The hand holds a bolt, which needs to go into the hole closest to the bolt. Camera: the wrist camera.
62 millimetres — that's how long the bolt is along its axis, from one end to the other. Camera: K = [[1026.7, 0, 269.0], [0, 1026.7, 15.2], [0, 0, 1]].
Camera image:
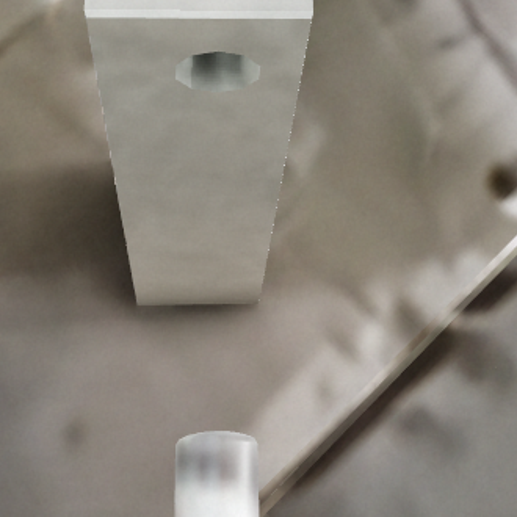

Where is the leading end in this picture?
(216, 431)
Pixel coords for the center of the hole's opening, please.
(217, 72)
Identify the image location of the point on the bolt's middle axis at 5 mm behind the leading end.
(216, 503)
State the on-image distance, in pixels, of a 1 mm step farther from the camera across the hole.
5.5
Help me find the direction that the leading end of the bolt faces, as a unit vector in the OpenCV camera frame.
[-0.02, -0.90, 0.44]
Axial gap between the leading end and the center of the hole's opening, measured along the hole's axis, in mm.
27.6 mm
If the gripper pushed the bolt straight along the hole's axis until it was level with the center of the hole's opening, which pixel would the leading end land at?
(215, 107)
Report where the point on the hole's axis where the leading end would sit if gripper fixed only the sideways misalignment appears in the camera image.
(218, 415)
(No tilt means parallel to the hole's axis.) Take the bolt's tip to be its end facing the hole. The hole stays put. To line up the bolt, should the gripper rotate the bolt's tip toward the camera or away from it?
Rotate the tip 5° away from the camera.
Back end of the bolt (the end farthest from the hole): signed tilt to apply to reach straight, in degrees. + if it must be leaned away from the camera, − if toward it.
-5°
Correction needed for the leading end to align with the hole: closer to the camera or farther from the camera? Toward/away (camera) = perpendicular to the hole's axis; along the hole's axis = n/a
closer
